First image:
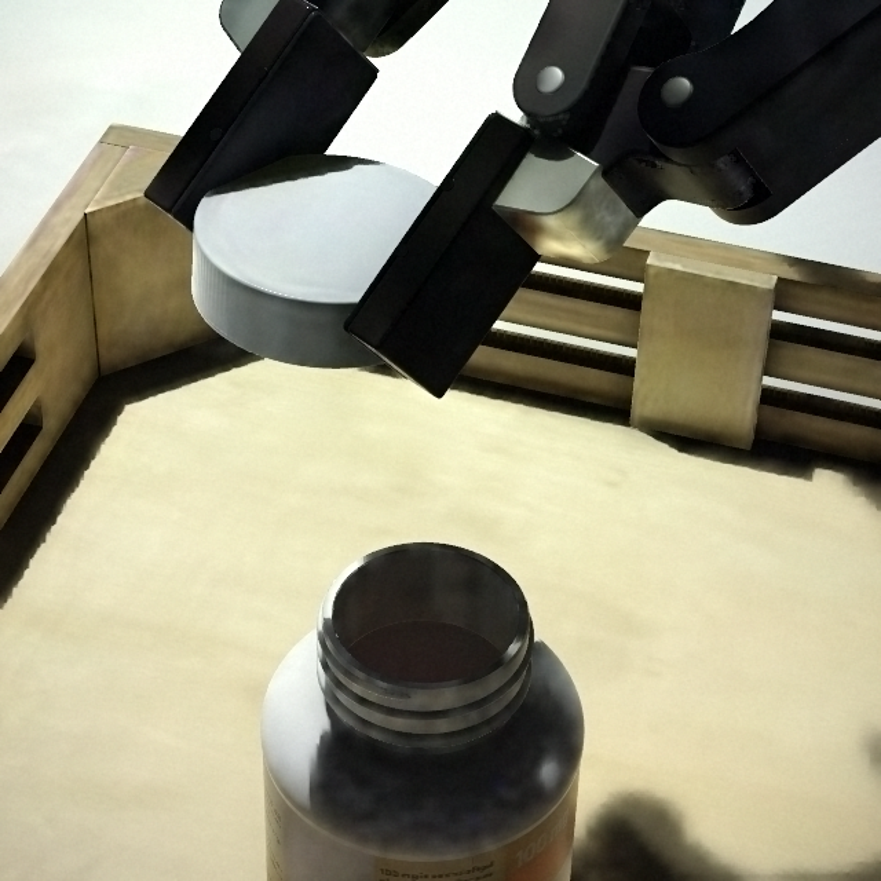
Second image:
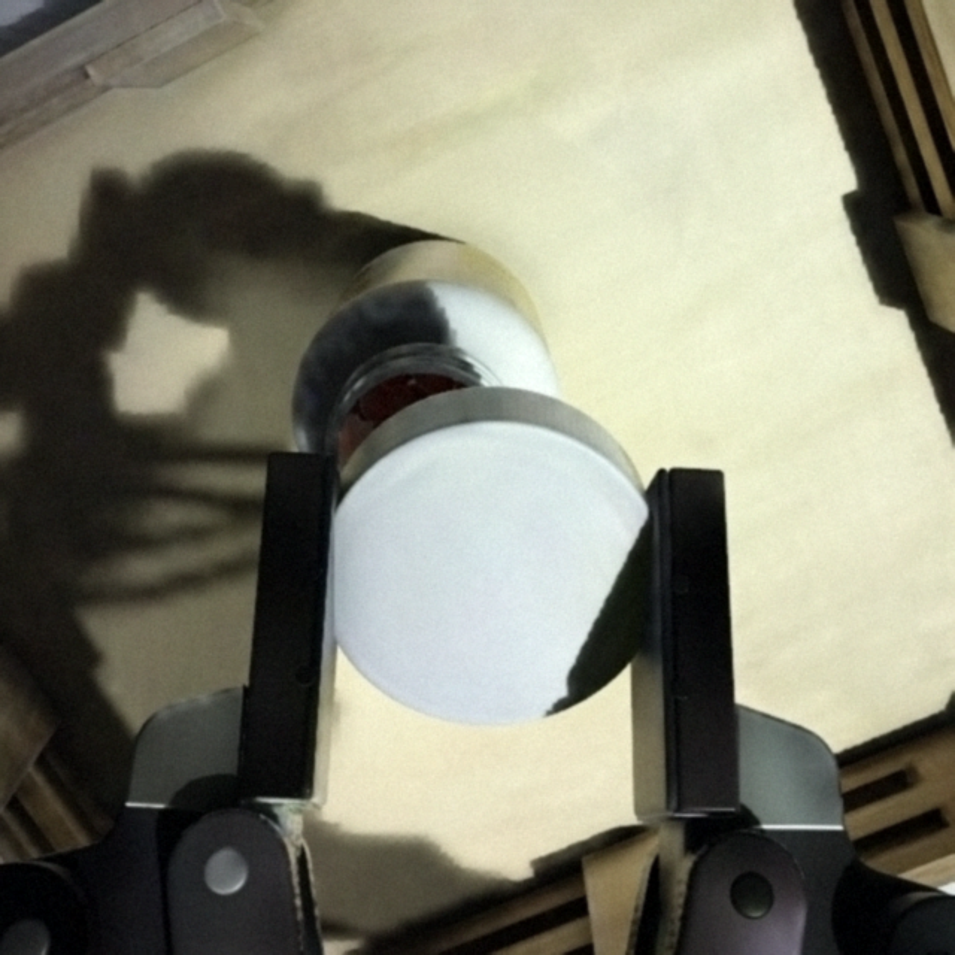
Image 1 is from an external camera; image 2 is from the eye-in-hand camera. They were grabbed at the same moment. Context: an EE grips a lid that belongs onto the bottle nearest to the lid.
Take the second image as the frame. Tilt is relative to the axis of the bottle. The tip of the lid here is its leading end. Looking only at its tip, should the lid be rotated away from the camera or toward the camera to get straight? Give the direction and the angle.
Away from the camera, 5°
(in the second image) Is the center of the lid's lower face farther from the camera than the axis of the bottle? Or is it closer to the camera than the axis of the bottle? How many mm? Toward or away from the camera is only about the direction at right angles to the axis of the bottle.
Closer, 11.7 mm
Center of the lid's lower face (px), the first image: (327, 289)
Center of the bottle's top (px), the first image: (425, 613)
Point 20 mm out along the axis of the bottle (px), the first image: (428, 526)
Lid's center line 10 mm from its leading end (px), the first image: (330, 232)
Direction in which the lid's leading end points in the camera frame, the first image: [-0.07, 0.79, 0.61]
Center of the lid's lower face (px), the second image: (489, 538)
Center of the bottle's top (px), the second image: (421, 455)
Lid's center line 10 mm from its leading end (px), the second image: (491, 577)
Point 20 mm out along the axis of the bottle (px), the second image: (416, 491)
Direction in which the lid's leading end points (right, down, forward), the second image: [-0.02, -0.40, 0.92]
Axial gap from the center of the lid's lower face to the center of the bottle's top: 68.2 mm
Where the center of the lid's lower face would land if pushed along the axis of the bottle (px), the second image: (483, 396)
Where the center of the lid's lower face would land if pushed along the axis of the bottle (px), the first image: (330, 613)
